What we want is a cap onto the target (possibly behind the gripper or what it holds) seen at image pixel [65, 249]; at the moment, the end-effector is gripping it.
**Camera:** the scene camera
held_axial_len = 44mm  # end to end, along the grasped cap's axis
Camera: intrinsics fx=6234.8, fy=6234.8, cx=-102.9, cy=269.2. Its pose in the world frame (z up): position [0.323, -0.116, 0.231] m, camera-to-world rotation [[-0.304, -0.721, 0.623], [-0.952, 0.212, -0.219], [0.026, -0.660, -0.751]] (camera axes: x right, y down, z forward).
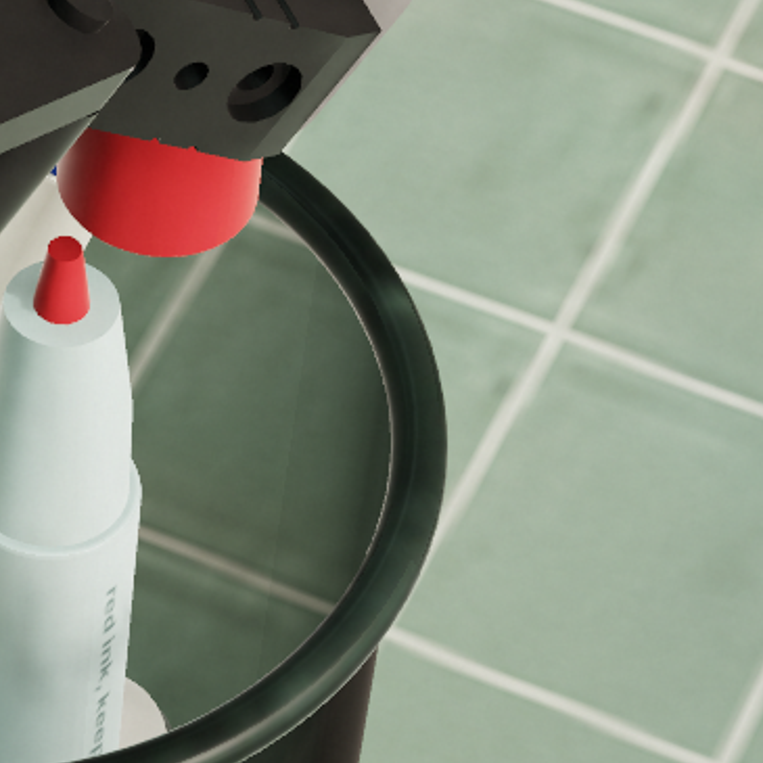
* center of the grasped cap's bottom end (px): [157, 183]
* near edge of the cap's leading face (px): [151, 257]
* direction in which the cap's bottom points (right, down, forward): [-0.07, 0.67, 0.74]
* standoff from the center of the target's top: 0.51 cm
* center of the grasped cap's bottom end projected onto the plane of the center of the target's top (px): [153, 223]
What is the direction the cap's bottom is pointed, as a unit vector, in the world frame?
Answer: [0.00, 0.05, -1.00]
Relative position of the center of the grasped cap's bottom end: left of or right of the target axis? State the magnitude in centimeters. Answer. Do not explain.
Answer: right, 0.73 cm
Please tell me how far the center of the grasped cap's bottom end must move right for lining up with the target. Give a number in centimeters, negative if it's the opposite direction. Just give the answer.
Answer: -0.73
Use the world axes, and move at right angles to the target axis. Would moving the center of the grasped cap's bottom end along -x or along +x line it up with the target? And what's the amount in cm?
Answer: -x, 0.07 cm
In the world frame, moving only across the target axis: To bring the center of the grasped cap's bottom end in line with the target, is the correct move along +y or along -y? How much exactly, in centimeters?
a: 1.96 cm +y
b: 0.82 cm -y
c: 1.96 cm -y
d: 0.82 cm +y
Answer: d
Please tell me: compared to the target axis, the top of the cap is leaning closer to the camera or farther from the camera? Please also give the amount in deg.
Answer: farther, 1 degree
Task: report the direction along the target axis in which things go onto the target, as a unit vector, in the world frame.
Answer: [0.00, 0.00, -1.00]
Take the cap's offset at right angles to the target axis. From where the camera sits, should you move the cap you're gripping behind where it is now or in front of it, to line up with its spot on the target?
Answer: In front
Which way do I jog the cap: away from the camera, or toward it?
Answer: toward
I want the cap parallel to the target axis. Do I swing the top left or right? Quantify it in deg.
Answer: left, 3 degrees
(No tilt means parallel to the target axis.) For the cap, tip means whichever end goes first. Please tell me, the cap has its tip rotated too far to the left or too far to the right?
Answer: Too far to the left.
